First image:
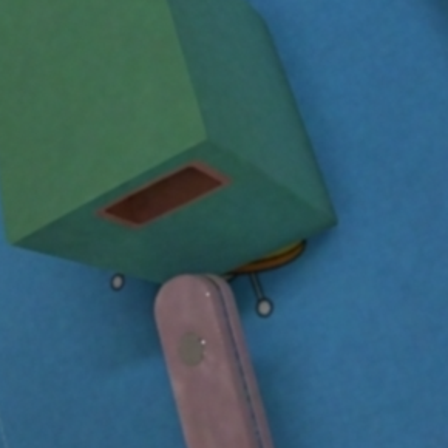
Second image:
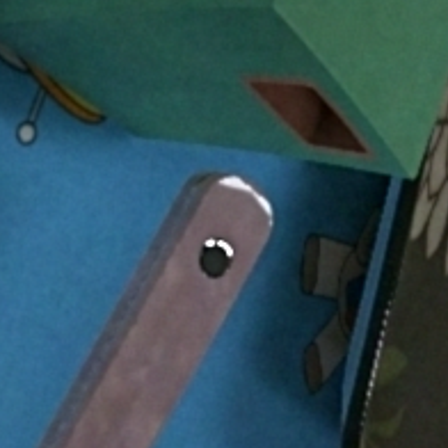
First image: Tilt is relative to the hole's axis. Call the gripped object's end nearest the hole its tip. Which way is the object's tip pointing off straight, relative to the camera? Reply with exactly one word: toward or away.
toward
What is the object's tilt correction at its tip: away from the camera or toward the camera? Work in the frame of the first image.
The tip needs 6° away from the camera.
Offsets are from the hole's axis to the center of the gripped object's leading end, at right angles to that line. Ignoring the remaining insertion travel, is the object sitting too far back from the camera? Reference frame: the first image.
Yes.
